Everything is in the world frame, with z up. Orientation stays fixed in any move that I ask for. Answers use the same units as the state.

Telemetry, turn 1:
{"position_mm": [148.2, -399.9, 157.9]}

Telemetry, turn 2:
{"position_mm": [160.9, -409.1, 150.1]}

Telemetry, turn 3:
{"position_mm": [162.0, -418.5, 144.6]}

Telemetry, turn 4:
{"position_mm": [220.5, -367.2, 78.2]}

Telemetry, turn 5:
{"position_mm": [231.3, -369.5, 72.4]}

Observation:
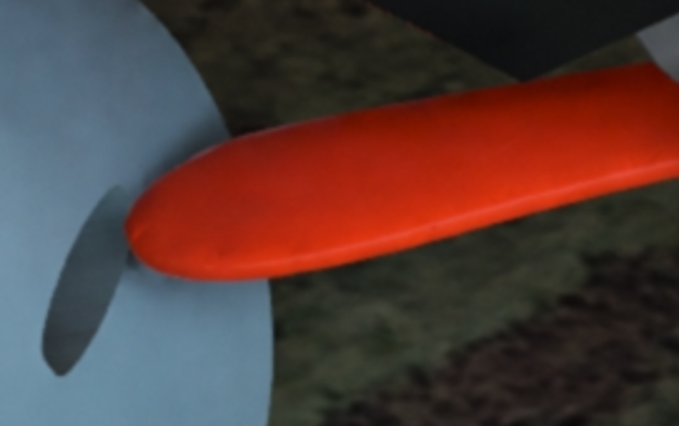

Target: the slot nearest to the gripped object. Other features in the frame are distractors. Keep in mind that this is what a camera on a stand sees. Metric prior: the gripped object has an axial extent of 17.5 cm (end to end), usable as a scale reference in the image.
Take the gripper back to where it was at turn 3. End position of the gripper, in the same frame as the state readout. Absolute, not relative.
[162.0, -418.5, 144.6]

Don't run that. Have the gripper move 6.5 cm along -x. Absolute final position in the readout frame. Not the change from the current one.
[166.3, -369.5, 72.4]
